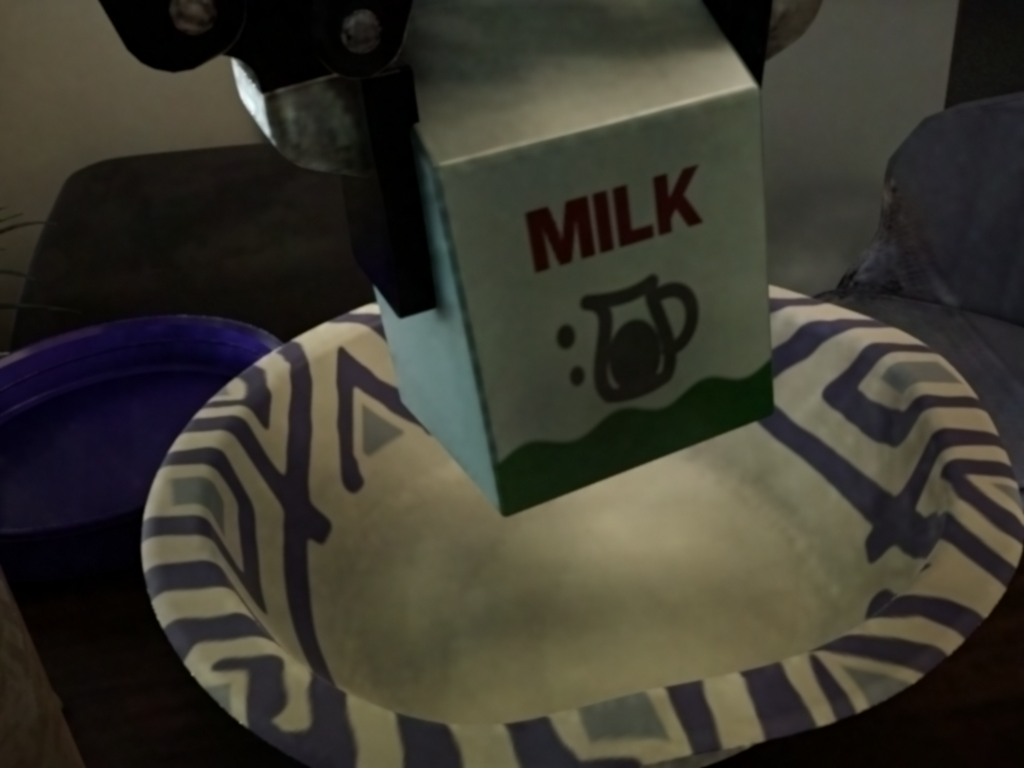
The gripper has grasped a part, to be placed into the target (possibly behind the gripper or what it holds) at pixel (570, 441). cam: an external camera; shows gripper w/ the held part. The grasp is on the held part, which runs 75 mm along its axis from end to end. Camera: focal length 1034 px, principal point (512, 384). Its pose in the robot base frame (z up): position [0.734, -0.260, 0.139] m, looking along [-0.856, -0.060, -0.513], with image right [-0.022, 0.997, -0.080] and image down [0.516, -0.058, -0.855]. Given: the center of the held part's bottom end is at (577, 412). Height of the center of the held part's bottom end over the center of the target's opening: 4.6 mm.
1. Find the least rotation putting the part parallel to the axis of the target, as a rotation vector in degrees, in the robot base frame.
[-5, 4, 0]
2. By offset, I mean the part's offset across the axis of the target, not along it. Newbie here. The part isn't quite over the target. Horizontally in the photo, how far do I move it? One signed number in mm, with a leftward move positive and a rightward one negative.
+1.4 mm
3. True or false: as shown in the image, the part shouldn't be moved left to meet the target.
False
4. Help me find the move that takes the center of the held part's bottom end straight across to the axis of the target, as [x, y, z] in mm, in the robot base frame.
[2.1, -1.4, 0.0]
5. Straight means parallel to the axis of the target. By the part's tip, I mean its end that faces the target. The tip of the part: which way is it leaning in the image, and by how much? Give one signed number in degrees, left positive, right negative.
-5°
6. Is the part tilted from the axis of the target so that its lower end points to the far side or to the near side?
Near side
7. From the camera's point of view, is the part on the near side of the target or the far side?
The far side.
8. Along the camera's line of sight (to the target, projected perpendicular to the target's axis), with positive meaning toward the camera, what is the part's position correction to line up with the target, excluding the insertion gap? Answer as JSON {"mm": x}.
{"mm": 2.1}
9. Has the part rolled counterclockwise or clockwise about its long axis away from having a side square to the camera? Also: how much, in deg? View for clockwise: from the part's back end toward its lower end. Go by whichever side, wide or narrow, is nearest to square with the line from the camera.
Counterclockwise, 23°
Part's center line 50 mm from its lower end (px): (536, 136)
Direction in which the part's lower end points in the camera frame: [0.16, 0.88, 0.44]
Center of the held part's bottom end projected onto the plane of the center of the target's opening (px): (578, 434)
